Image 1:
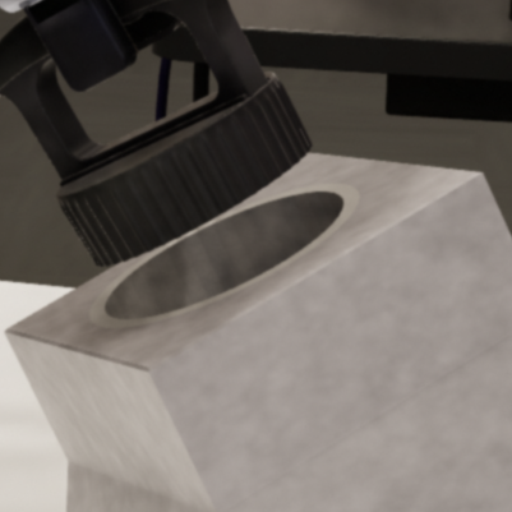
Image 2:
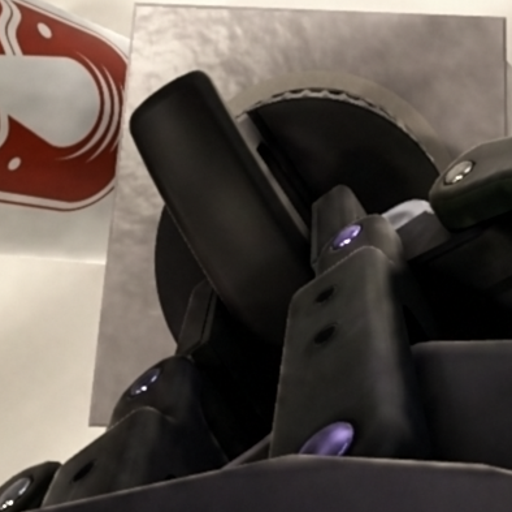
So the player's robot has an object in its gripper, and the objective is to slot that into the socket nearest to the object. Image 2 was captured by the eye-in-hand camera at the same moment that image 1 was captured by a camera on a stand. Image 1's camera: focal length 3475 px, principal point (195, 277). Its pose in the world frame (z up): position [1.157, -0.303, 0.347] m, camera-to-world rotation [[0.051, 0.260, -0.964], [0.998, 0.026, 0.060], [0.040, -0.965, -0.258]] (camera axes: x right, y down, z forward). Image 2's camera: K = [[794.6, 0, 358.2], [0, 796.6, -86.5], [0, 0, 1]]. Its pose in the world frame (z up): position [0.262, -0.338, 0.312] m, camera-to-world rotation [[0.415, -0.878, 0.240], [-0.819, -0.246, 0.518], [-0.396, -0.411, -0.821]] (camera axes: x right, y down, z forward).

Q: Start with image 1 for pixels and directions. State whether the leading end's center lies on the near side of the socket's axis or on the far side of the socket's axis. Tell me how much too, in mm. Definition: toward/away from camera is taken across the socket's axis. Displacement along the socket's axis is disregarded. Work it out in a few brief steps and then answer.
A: Leading end at (204, 204), socket at (223, 254)
Gap along the axis ≈ 15.3 mm
Pushed straight in, it lands at (227, 253)
Its miss has a component of 0.6 px to the near side
Scale that way ≈ 0.93 px/mm
Offset = 0.6 / 0.93 = 0.6 mm
So: near side, 0.6 mm
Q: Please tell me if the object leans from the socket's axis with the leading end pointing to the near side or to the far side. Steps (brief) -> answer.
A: If it were straight, the object would be seen about 76° from end-on
It's seen about 82° from end-on
Its back end leans 82 - 76 = 6° to the far side, so its leading end points to the near side
So: near side
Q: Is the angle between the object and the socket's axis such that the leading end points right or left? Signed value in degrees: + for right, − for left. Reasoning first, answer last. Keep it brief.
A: Leading end at (204, 204)
30 mm back along its center line: (150, 109)
If it were straight, that would be at (158, 107)
The difference has a component of 7.7 px left
At about 3.68 px/mm, that's 7.7 / 3.68 = 2.1 mm
Its back end leans asin(2.1 / 30) = 4° that way, so its leading end points right
So: 4
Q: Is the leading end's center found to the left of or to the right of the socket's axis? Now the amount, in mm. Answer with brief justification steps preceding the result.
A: Leading end at (204, 204), socket at (223, 254)
Gap along the axis ≈ 15.3 mm
Pushed straight in, it lands at (227, 253)
Its miss has a component of 3.9 px right
Scale that way ≈ 3.64 px/mm
Offset = 3.9 / 3.64 = 1.1 mm
So: right, 1.1 mm
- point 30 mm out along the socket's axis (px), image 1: (178, 158)
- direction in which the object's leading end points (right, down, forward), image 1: [0.49, 0.86, 0.15]
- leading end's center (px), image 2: (310, 228)
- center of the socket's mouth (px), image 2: (315, 225)
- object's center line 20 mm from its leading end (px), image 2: (309, 251)
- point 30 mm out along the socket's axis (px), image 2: (311, 240)
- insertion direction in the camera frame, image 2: [-0.02, 0.25, 0.97]
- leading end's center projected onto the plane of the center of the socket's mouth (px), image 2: (312, 221)
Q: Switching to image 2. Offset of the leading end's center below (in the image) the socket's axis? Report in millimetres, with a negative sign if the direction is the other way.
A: -0.9
